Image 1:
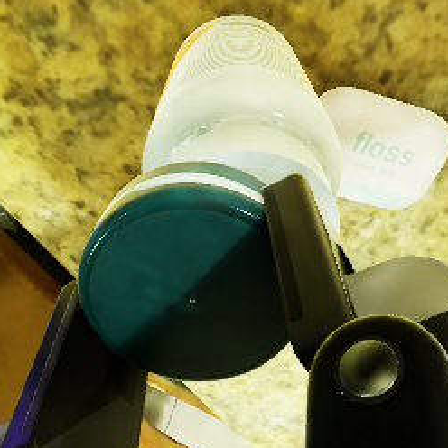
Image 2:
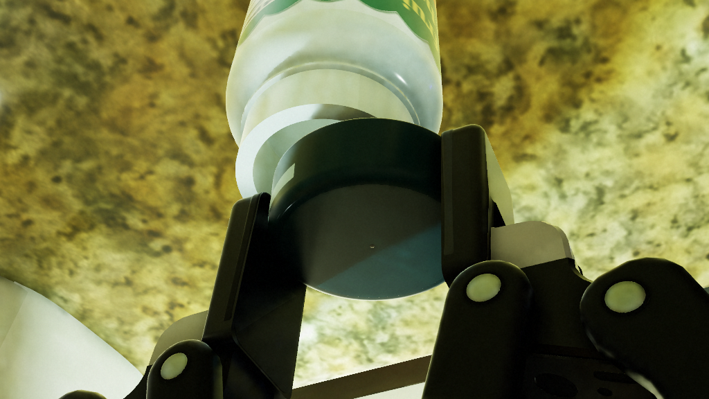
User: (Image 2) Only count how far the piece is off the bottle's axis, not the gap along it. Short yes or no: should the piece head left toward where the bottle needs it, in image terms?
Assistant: Yes

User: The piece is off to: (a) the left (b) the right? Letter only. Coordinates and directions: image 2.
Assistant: b

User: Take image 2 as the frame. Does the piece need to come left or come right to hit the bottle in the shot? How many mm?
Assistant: Left, 9.5 mm

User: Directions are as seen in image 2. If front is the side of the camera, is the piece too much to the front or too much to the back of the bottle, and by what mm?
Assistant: Too much to the front, 1.5 mm.

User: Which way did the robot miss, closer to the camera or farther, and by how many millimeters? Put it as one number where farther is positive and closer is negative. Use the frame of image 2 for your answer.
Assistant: -1.5 mm

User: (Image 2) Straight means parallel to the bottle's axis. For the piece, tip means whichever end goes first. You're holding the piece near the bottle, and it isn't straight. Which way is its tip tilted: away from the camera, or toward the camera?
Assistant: toward
